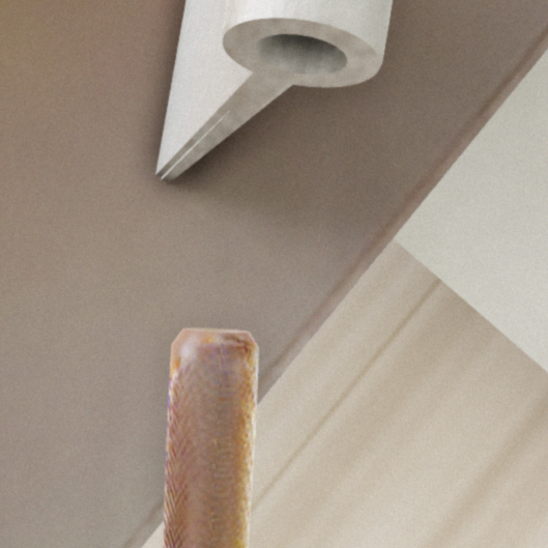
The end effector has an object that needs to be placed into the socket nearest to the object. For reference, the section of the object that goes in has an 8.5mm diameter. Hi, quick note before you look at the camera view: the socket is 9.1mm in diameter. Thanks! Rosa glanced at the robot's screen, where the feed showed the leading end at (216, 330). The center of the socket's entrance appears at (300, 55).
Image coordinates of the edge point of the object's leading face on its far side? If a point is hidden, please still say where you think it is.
(216, 327)
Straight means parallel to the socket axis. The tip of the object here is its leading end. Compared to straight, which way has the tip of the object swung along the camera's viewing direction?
Toward the camera
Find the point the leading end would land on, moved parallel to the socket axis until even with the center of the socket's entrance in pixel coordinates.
(264, 47)
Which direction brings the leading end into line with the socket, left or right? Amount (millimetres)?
4 mm right
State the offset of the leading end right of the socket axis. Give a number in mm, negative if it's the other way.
-4
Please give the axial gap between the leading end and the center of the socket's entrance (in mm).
28
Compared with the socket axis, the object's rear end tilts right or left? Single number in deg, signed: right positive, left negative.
7
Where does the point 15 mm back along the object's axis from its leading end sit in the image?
(208, 483)
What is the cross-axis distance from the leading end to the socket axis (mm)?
4
